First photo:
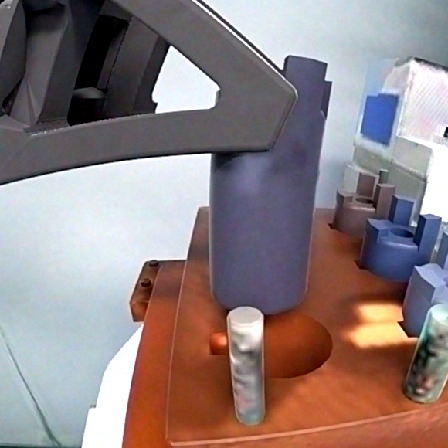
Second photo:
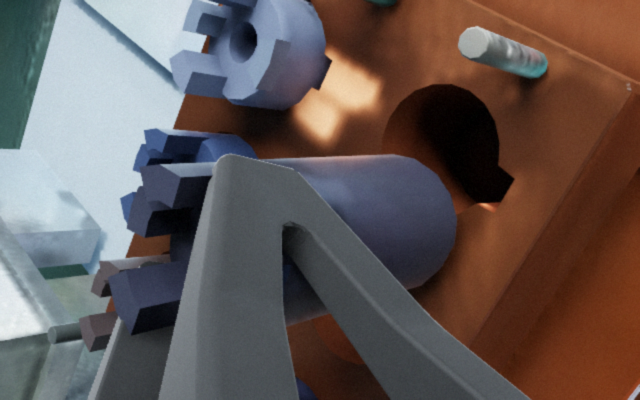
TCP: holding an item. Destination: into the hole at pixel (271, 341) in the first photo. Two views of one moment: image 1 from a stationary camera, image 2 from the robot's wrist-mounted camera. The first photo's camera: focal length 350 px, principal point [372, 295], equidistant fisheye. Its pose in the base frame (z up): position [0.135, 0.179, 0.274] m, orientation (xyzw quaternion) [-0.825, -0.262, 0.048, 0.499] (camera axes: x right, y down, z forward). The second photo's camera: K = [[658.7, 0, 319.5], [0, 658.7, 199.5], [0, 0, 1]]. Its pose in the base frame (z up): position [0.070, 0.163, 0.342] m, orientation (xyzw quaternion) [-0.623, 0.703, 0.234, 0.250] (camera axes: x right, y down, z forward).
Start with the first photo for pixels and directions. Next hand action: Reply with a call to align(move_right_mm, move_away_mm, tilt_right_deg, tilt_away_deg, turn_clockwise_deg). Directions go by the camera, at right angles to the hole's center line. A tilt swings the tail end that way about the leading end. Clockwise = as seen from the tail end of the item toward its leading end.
align(3.7, -16.1, 0, -4, 0)
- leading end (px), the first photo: [258, 290]
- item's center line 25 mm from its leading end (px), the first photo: [261, 206]
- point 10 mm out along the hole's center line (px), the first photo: [271, 310]
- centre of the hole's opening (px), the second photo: [444, 154]
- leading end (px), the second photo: [401, 222]
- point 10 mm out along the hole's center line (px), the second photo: [420, 152]
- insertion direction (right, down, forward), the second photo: [0.64, -0.02, 0.77]
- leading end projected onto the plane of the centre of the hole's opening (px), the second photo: [415, 221]
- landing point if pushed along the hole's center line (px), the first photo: [258, 307]
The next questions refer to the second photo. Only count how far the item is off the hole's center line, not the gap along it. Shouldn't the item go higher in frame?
Yes
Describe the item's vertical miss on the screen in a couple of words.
Too far down
